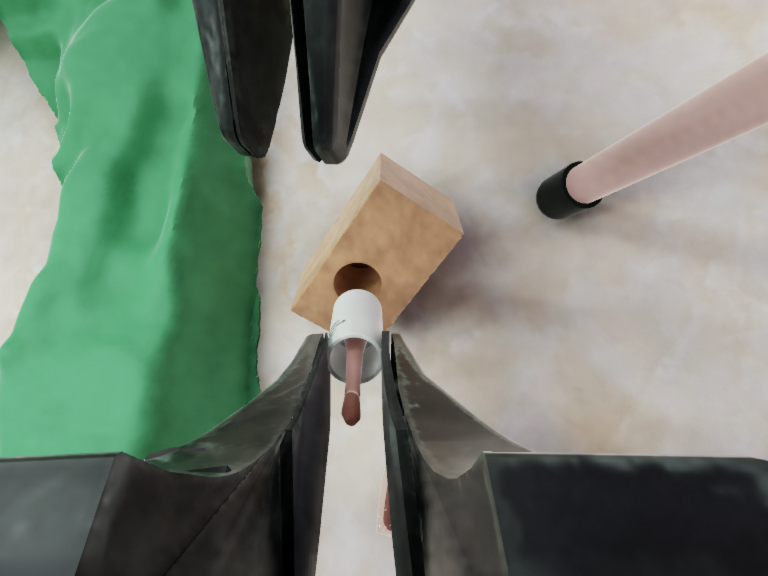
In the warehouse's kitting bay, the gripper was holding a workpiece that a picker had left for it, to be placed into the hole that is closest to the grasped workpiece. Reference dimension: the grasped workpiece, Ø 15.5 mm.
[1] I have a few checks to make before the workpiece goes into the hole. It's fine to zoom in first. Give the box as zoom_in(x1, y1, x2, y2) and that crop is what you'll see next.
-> zoom_in(240, 220, 510, 490)
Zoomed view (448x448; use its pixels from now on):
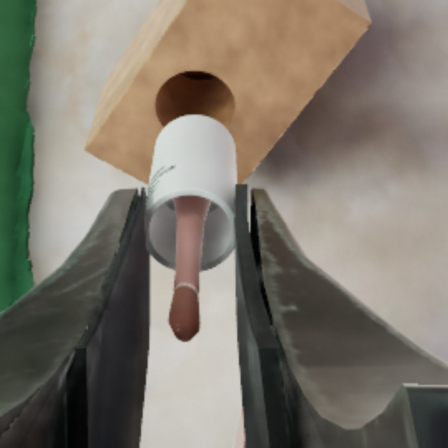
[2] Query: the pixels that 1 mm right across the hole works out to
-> 4.6
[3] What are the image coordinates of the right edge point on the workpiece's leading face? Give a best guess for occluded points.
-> (235, 153)
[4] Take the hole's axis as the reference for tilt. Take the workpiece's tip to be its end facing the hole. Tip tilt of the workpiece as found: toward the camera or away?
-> As found, the tip is tilted 7° away from the camera.
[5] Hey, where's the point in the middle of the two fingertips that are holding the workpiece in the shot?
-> (190, 181)
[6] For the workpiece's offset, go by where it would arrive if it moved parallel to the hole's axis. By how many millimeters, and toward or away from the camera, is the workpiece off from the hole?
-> 3.6 mm toward the camera.
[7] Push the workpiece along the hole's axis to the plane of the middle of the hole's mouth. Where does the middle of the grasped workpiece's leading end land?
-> (200, 92)
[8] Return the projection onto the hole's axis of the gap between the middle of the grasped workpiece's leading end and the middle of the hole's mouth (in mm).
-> 23.8 mm
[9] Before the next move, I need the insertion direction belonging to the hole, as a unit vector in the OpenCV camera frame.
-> [0.00, -0.49, 0.87]
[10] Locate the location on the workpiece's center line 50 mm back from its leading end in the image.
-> (185, 300)
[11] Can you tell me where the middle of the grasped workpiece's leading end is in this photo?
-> (195, 150)
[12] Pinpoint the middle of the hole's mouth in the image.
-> (195, 106)
